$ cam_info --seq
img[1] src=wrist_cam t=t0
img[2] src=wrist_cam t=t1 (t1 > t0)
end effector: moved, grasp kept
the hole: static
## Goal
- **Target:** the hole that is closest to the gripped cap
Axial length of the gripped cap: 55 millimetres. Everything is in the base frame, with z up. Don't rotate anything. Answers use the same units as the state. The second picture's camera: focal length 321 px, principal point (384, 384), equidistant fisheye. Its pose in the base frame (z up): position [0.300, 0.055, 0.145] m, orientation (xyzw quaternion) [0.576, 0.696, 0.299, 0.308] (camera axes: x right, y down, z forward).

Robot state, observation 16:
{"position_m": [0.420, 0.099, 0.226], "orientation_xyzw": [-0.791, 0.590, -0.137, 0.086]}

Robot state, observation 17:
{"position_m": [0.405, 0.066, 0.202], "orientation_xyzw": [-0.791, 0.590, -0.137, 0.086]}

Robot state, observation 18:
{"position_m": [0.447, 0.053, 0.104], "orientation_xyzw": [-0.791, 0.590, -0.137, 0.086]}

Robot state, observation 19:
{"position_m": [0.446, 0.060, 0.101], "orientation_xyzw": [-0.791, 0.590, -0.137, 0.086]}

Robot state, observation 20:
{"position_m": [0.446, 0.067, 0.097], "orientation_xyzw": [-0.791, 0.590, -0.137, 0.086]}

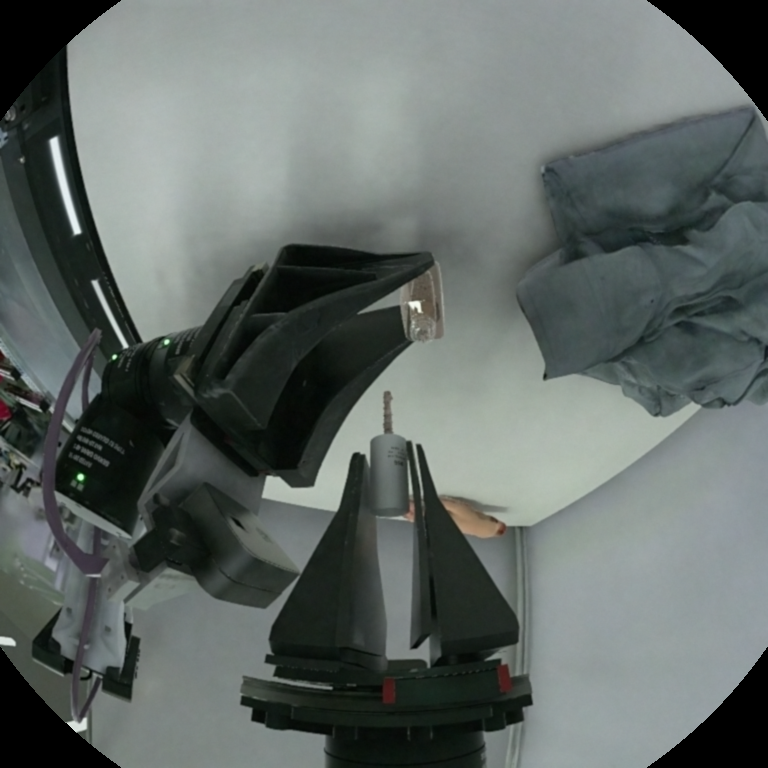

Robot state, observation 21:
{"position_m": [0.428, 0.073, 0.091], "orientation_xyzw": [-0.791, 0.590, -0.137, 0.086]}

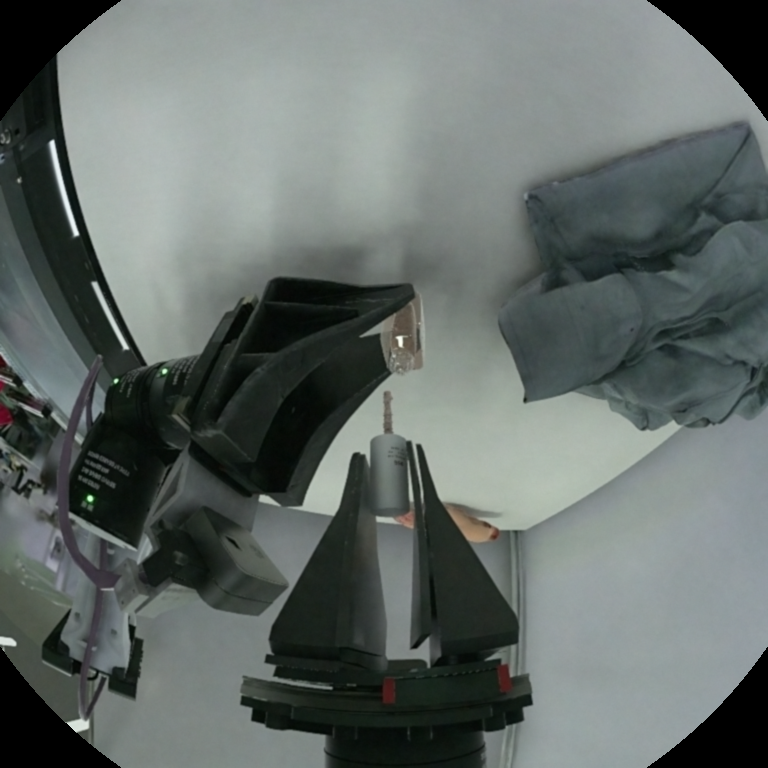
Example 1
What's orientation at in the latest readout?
[-0.791, 0.590, -0.137, 0.086]

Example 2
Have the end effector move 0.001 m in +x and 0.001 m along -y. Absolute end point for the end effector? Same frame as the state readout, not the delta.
[0.429, 0.072, 0.091]

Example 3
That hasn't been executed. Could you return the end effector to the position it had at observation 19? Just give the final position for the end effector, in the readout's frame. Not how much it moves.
[0.446, 0.060, 0.101]

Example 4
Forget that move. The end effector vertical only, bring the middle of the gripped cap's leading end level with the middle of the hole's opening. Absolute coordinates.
[0.428, 0.073, 0.076]
